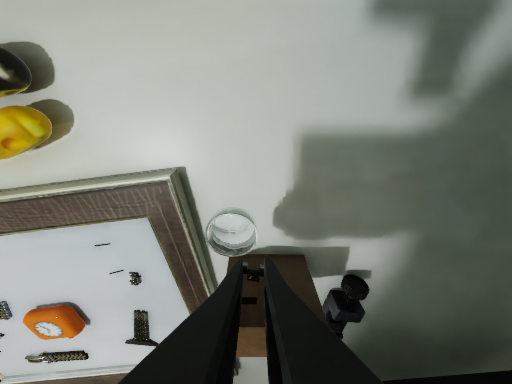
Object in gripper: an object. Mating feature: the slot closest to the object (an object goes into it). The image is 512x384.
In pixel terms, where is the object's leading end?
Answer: [253, 280]
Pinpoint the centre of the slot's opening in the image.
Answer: [245, 300]
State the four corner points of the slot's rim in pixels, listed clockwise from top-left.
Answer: [233, 297], [257, 297], [257, 304], [232, 304]
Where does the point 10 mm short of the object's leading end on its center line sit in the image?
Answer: [253, 267]
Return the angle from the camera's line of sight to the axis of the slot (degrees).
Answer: 36
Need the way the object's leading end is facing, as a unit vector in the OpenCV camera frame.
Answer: [-0.01, 0.92, 0.40]
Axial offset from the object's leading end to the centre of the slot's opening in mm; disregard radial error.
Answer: 19.6 mm
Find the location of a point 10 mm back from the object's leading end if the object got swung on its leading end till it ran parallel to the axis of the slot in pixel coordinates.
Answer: [253, 267]
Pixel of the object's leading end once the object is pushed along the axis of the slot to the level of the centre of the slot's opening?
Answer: [252, 303]
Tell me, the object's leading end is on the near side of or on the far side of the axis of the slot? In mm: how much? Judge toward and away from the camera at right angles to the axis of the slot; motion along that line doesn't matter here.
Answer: 1.7 mm to the near side
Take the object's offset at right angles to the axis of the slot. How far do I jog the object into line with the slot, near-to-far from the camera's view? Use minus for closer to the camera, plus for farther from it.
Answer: +1.7 mm
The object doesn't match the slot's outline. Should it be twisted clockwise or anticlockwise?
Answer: anticlockwise
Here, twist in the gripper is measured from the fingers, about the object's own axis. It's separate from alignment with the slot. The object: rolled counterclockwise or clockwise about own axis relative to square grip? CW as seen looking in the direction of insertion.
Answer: Clockwise
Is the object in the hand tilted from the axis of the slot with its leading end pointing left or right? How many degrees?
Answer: 0 deg
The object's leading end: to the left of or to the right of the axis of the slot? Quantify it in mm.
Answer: 4.8 mm right
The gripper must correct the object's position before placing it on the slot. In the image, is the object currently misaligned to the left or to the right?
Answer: To the right
